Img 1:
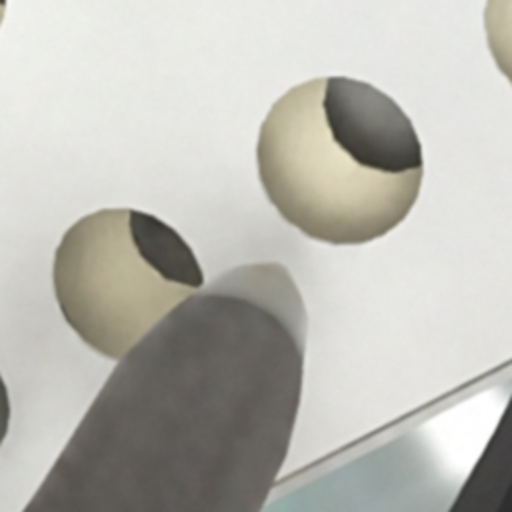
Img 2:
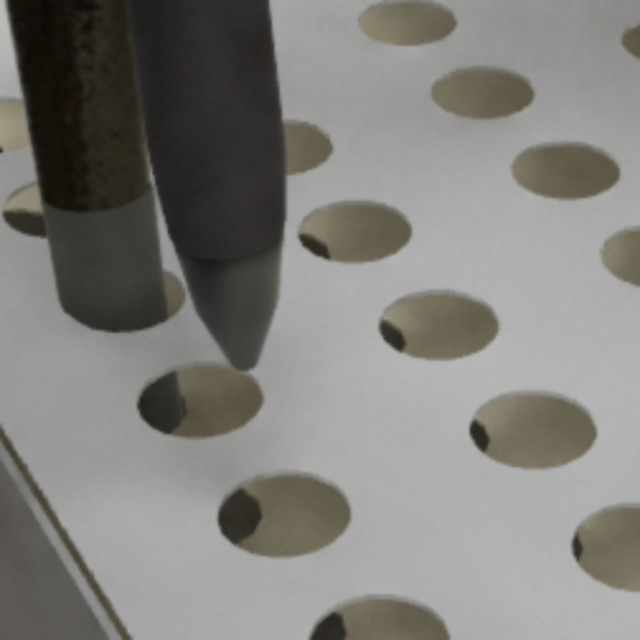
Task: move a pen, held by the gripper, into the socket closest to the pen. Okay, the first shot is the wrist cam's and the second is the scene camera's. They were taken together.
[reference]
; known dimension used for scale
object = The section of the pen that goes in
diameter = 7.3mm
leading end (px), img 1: (273, 279)
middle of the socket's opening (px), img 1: (338, 162)
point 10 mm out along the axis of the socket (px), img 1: (298, 205)
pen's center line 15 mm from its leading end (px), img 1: (221, 372)
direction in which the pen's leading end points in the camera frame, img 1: [0.25, -0.45, 0.86]
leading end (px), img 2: (244, 361)
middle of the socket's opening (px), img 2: (284, 513)
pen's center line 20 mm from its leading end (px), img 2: (220, 172)
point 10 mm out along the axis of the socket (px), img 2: (279, 425)
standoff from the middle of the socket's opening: 16.9 mm
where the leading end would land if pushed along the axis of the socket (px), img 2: (254, 514)
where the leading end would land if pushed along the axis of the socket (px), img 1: (343, 199)

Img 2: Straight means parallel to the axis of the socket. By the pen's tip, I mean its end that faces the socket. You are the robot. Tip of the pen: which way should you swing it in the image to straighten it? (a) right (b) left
b

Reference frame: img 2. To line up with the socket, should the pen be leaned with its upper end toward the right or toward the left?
Its upper end should be leaned toward the right.

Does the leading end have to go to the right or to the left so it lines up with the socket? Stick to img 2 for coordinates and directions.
right

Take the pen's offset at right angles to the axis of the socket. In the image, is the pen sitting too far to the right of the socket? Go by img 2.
No

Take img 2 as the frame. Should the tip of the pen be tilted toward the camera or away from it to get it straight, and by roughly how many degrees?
Toward the camera, 4.6°

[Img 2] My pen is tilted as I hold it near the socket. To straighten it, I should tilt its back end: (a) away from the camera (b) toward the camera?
a

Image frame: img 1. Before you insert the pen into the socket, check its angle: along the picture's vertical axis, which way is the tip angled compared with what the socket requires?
Up
